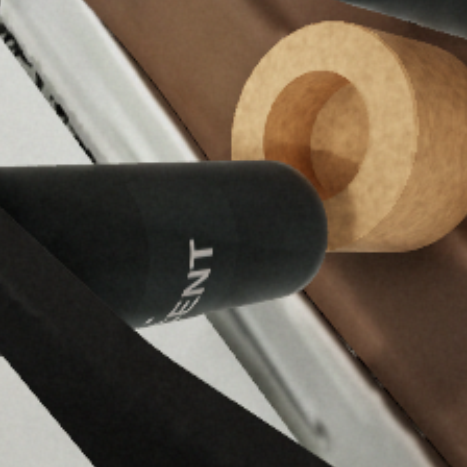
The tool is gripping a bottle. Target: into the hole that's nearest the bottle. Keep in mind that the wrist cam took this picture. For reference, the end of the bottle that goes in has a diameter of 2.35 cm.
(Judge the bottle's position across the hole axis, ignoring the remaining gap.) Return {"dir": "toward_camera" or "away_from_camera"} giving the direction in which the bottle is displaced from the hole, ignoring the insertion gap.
{"dir": "toward_camera"}

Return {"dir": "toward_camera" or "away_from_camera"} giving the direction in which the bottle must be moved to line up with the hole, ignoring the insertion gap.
{"dir": "away_from_camera"}

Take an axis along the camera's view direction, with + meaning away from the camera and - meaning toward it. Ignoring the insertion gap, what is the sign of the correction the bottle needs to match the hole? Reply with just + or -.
+

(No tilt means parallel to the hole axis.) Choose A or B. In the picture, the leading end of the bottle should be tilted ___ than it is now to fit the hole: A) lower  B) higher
A

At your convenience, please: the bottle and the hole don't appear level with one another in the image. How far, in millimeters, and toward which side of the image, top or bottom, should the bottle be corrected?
Toward the top, 17.1 mm

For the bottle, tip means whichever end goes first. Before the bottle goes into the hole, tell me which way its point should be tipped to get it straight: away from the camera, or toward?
Toward

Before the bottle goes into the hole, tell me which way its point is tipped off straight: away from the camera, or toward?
Away
